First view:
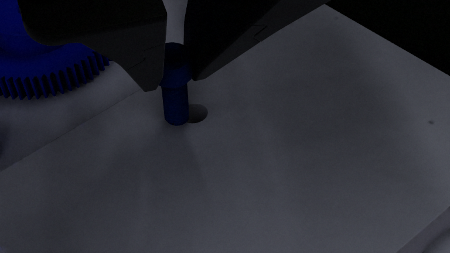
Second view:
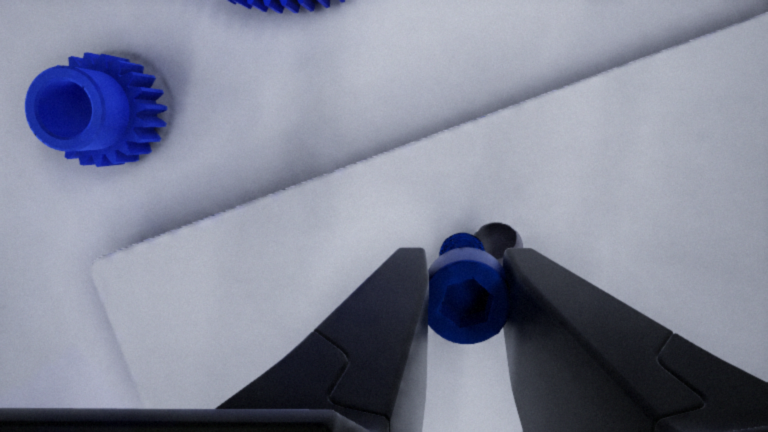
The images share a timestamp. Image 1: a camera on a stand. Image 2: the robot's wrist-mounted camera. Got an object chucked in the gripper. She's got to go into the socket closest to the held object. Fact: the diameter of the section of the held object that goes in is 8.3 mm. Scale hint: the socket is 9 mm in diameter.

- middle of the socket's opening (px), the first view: (193, 112)
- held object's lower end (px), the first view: (176, 117)
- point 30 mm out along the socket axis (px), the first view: (183, 43)
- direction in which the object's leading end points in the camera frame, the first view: [0.01, 0.65, 0.76]
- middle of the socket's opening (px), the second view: (496, 248)
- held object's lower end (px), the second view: (462, 254)
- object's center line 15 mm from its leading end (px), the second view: (465, 277)
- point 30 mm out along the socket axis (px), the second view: (506, 283)
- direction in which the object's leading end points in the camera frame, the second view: [0.08, -0.20, 0.98]
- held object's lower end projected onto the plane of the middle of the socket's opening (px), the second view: (462, 252)
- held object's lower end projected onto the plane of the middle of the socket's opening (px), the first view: (177, 120)
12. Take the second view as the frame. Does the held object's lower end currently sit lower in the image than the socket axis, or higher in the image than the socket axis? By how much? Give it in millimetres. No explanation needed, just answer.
lower, 1.0 mm
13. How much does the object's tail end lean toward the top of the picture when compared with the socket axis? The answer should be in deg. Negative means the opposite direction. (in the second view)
-5
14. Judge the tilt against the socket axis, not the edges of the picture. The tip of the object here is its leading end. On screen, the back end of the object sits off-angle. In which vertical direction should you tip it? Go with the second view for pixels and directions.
Up
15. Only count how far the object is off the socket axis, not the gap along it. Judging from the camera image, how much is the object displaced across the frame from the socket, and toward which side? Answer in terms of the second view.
6.2 mm toward the left
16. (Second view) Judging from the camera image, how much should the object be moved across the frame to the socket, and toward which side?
6.2 mm toward the right
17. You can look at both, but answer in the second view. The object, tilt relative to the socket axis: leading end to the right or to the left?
left
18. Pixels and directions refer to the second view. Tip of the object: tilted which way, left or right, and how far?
2° to the left
